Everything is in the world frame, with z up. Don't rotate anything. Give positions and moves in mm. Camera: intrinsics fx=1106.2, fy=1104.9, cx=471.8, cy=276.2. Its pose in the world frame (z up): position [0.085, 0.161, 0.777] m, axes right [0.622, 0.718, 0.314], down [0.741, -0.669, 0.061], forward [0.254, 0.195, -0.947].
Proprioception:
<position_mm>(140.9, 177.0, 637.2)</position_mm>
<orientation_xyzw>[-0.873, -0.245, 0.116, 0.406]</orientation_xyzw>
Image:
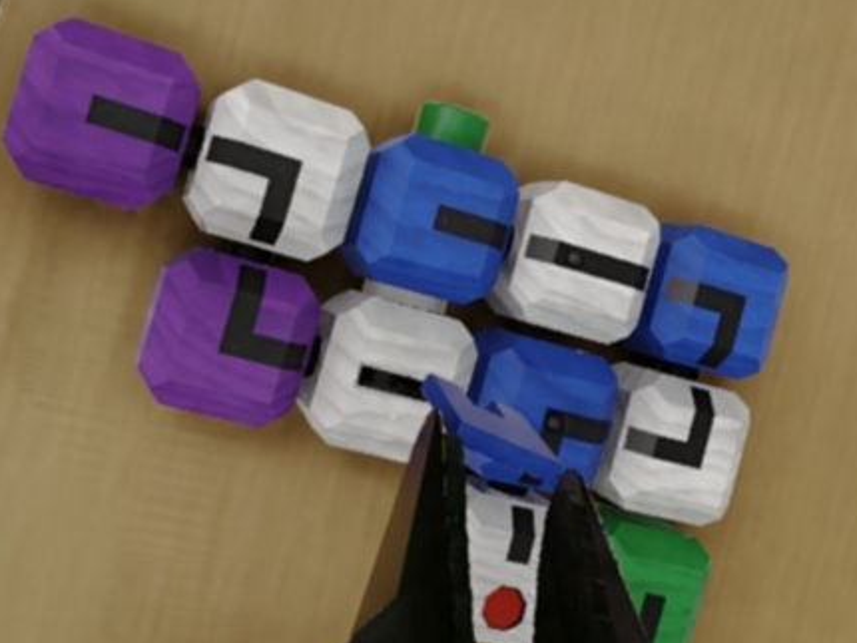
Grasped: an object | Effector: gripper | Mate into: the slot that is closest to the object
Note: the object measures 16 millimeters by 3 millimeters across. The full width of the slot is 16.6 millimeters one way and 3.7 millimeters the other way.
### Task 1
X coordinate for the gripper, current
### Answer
140.9 mm
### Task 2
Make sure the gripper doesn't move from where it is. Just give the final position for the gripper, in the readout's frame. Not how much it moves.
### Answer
(140.9, 177.0, 637.2)
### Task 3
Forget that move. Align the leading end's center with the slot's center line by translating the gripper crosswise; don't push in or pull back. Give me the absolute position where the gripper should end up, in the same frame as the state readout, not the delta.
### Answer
(145.9, 174.5, 637.2)
